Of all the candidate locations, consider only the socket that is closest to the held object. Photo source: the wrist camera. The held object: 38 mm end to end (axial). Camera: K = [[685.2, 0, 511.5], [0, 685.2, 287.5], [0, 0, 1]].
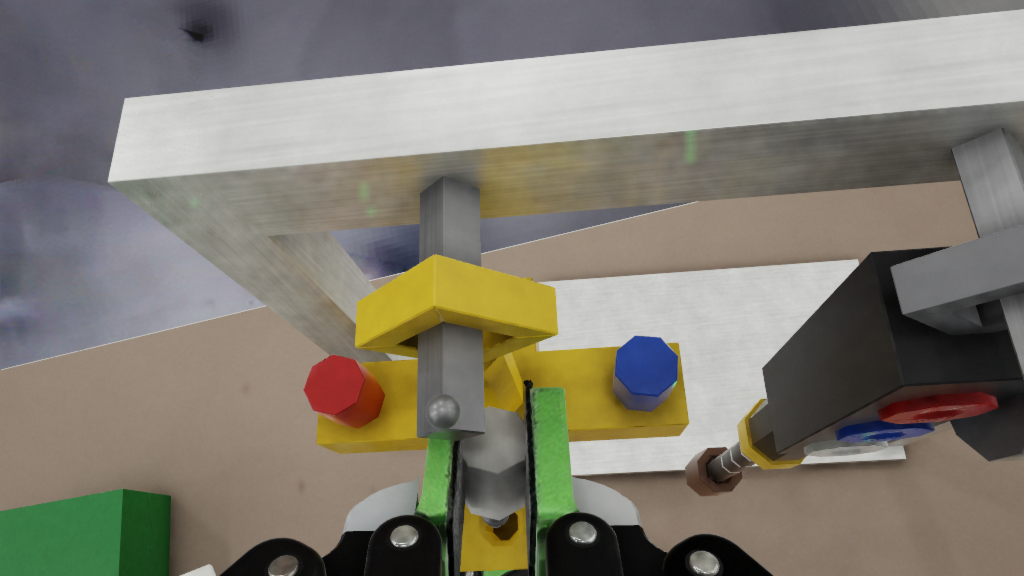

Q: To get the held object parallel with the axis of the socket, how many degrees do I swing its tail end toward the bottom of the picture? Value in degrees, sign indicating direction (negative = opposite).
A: 23.8

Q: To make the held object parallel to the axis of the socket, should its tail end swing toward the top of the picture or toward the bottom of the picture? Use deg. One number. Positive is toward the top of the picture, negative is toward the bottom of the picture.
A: -23.8

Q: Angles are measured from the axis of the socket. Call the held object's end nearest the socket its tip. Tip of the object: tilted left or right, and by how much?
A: Left by 5.6°

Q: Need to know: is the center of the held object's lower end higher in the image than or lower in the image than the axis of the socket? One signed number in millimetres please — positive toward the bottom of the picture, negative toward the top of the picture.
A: 0.3

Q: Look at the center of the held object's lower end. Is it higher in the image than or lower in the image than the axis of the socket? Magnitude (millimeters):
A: 0.3 mm lower
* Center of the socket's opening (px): (501, 522)
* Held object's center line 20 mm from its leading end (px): (494, 480)
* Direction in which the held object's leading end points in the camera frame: [0.00, 0.71, 0.70]

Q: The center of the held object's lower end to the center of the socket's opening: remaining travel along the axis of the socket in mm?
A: Hard to tell when looking along the axis: probably 12 to 32 mm. A look from the side would help.
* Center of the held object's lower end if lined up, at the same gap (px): (493, 520)
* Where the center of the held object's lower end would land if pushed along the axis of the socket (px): (502, 523)
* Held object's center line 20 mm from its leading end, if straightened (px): (484, 517)
